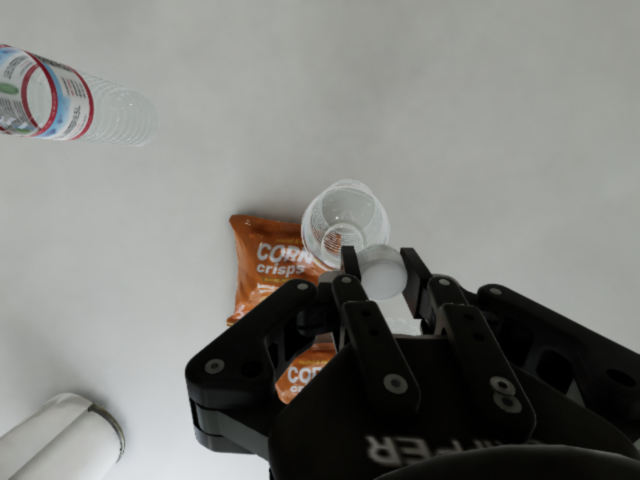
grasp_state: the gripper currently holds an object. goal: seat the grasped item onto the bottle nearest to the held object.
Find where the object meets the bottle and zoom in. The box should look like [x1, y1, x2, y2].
[290, 140, 500, 350]
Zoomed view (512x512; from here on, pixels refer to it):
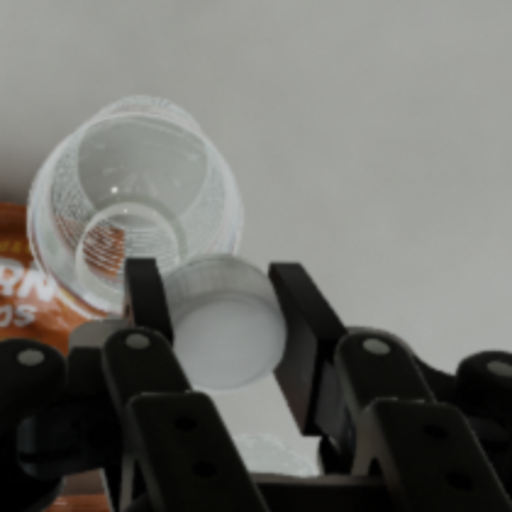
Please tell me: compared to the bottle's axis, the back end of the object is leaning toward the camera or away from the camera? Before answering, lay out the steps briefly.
If it were straight, the object would be seen about 19° from end-on
It's seen about 36° from end-on
Its back end leans 36 - 19 = 17° away from the camera, so its leading end points toward the camera
So: Away
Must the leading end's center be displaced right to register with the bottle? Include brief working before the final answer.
Leading end at [212, 306], bottle at [128, 250]
Gap along the axis ≈ 21.6 mm
Pushed straight on, it lands at [205, 279]
Its miss has a component of 75.3 px right
Scale that way ≈ 3.97 px/mm
Offset = 75.3 / 3.97 = 19.0 mm
So: No
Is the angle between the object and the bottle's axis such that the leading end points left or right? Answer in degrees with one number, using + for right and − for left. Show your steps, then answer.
Leading end at [212, 306]
10 mm back along its center line: [218, 333]
If it were straight, that would be at [215, 321]
The difference has a component of 2.8 px right
At about 4.77 px/mm, that's 2.8 / 4.77 = 0.6 mm
Its back end leans asin(0.6 / 10) = 3° that way, so its leading end points left
So: -3
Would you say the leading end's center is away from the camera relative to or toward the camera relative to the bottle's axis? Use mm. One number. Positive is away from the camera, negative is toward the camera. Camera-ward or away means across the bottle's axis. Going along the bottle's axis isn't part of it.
8.6
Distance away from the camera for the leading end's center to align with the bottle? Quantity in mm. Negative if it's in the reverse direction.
-8.6
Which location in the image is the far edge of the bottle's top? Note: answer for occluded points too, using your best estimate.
[132, 306]
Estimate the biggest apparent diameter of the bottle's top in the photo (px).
117 px
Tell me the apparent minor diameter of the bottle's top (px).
113 px
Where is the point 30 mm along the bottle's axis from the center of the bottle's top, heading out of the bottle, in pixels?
[123, 284]
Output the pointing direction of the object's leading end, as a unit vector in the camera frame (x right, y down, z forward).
[0.02, -0.50, 0.87]
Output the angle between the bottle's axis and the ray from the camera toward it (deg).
14°
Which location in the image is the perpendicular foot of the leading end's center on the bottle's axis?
[125, 273]
